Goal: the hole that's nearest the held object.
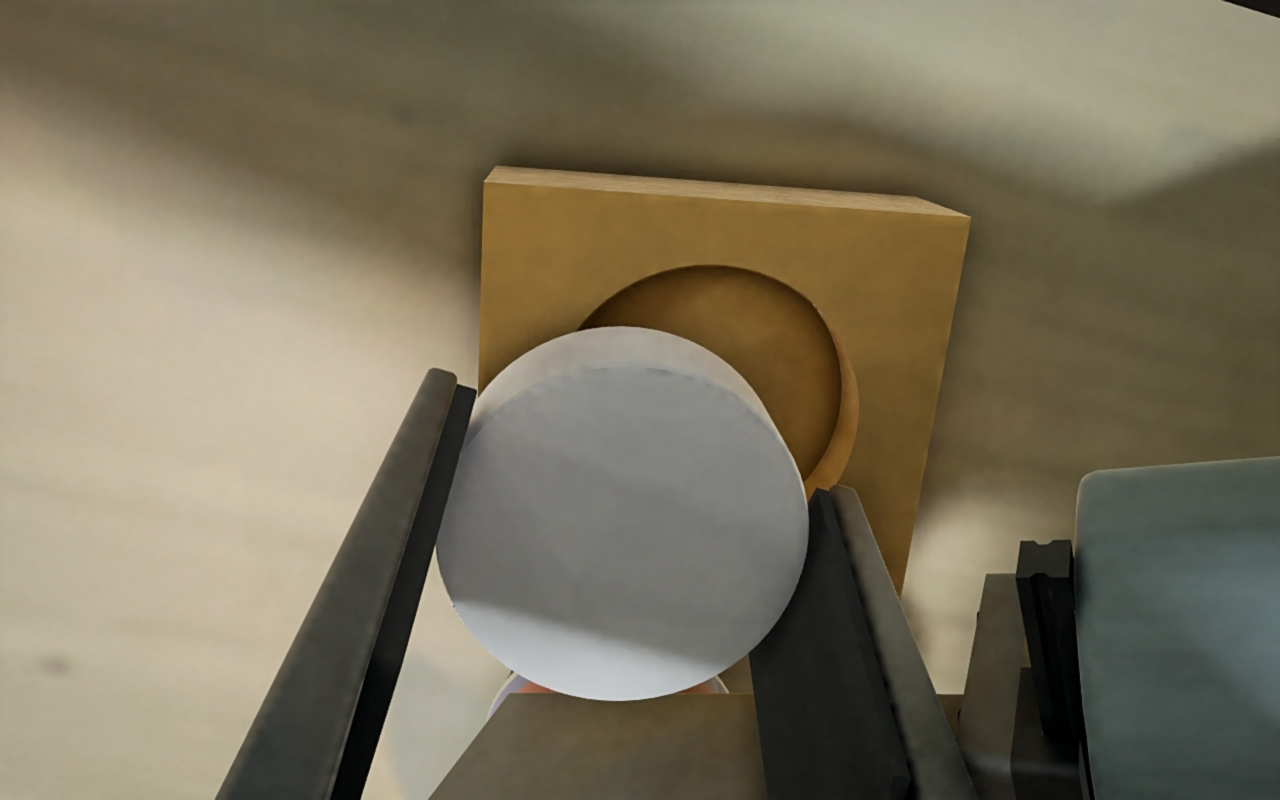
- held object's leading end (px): [618, 487]
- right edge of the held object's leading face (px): [780, 448]
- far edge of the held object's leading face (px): [655, 627]
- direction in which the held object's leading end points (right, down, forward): [-0.06, -0.32, 0.95]
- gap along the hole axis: 16.6 mm
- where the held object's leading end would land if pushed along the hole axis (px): [614, 448]
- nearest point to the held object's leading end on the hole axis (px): [717, 456]
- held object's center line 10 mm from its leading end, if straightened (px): [621, 514]
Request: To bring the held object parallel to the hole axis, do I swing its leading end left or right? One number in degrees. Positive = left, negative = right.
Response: 0
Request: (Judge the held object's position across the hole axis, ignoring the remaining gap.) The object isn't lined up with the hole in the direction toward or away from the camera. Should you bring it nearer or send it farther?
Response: Nearer
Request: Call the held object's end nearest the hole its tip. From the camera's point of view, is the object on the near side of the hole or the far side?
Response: The far side.
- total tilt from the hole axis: 0°
